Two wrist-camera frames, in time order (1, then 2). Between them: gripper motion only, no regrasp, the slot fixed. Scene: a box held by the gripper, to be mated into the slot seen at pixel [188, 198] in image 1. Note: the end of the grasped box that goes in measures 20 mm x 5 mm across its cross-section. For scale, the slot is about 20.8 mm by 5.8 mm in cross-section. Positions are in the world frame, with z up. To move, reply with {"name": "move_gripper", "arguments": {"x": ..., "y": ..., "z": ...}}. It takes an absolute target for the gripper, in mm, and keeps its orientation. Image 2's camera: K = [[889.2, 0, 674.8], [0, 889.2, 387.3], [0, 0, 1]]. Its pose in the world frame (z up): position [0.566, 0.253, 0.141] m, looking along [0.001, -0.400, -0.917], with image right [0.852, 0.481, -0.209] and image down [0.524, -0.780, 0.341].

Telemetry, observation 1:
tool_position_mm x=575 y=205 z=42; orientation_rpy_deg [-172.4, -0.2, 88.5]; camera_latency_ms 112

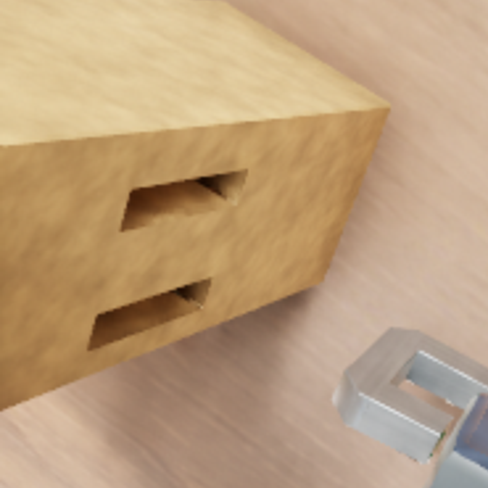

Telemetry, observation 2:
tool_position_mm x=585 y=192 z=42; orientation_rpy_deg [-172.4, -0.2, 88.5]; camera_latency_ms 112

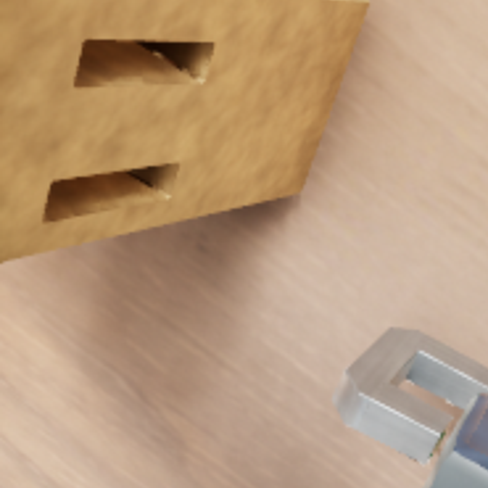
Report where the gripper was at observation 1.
x=575 y=205 z=42
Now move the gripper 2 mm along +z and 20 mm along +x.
{"name": "move_gripper", "arguments": {"x": 605, "y": 192, "z": 44}}
